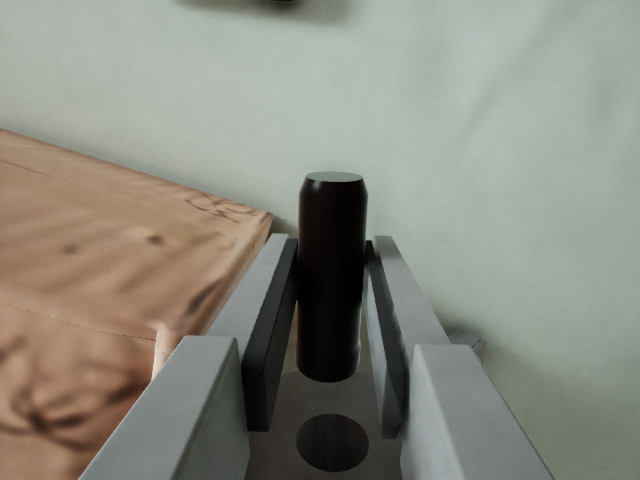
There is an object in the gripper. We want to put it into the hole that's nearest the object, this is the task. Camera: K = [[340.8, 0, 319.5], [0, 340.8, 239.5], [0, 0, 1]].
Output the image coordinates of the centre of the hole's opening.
(332, 439)
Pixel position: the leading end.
(327, 359)
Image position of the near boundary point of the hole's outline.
(331, 472)
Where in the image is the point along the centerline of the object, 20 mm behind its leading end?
(329, 290)
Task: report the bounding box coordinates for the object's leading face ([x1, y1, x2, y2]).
[295, 339, 359, 382]
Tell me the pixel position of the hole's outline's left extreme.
(295, 437)
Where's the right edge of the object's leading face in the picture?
(359, 360)
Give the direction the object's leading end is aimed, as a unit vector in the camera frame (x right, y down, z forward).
[-0.02, 0.93, 0.36]
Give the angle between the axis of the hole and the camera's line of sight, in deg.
47
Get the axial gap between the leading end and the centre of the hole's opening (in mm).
24.3
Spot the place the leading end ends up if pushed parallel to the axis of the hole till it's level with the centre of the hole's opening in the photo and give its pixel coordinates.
(324, 439)
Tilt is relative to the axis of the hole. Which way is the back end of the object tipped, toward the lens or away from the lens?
Toward the lens
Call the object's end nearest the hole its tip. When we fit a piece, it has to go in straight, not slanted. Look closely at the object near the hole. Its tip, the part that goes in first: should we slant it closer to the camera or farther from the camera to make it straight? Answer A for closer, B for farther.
A
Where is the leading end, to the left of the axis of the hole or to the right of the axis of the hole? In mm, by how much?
2.2 mm left
